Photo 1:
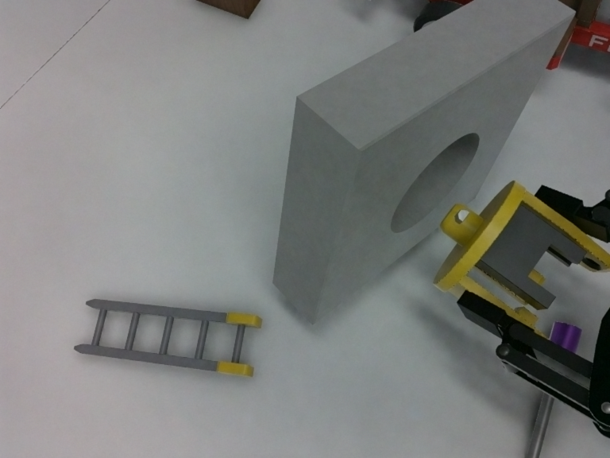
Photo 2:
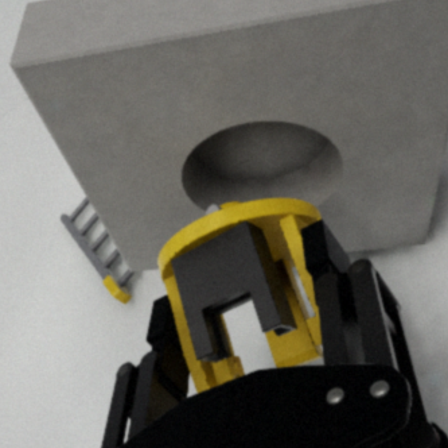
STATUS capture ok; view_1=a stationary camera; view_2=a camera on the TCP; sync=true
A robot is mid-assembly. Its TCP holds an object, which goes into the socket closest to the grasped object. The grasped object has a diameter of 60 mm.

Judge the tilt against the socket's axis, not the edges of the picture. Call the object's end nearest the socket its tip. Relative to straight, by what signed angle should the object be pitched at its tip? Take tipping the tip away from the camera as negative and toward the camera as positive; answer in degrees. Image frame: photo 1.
-16°

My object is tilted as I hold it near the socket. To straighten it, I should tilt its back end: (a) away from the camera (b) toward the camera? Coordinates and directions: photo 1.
b

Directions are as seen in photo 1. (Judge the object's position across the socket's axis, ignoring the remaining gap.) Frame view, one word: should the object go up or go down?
up

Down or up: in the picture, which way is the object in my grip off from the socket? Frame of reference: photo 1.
down

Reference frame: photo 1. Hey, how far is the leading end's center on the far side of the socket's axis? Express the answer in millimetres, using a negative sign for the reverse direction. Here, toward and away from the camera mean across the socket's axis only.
-11.4

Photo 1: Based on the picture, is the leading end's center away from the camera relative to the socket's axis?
no

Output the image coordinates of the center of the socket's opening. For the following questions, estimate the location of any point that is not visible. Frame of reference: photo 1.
(435, 184)

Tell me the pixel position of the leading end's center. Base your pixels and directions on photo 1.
(447, 214)

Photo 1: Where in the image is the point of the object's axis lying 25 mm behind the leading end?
(492, 246)

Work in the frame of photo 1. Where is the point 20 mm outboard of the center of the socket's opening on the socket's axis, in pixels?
(466, 211)

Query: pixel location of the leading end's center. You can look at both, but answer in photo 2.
(228, 210)

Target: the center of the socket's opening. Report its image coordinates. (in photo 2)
(260, 177)

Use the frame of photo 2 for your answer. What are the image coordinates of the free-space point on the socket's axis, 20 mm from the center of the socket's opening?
(264, 220)

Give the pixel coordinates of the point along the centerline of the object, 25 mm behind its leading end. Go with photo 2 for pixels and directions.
(248, 270)

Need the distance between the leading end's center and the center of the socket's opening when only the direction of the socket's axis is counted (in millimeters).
16.8

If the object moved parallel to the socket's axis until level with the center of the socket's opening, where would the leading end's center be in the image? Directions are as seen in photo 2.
(226, 175)

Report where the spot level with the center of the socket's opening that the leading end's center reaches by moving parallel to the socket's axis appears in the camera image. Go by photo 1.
(420, 191)
